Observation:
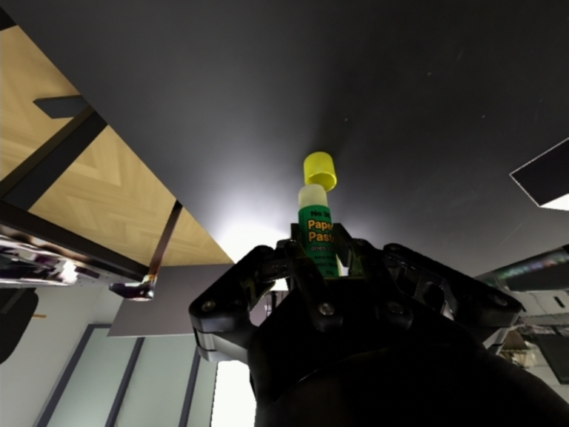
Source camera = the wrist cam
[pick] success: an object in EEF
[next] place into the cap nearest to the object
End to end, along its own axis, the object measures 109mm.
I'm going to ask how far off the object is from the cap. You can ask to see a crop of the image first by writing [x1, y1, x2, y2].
[210, 160, 380, 330]
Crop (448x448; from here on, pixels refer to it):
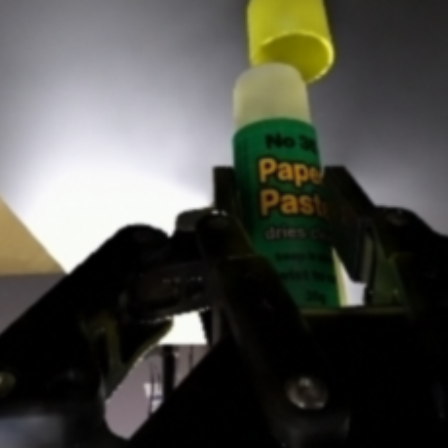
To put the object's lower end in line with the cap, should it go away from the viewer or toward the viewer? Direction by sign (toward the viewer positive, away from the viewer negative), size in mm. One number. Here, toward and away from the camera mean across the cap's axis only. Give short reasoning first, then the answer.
Leading end at [268, 81], cap at [291, 61]
Gap along the axis ≈ 3.2 mm
Pushed straight in, it lands at [267, 74]
Its miss has a component of 9.9 px away from the viewer
Scale that way ≈ 1.77 px/mm
Offset = 9.9 / 1.77 = 5.6 mm
Answer: 5.6
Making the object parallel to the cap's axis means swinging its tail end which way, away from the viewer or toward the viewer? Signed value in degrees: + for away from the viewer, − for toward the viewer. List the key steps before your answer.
If it were straight, the object would be seen about 50° from end-on
It's seen about 57° from end-on
Its tail end leans 57 - 50 = 7° away from the viewer, so its leading end points toward the viewer
Answer: -7
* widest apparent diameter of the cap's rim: 76 px
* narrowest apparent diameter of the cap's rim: 50 px
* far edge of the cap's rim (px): [293, 85]
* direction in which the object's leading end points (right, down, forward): [-0.02, -0.89, 0.45]
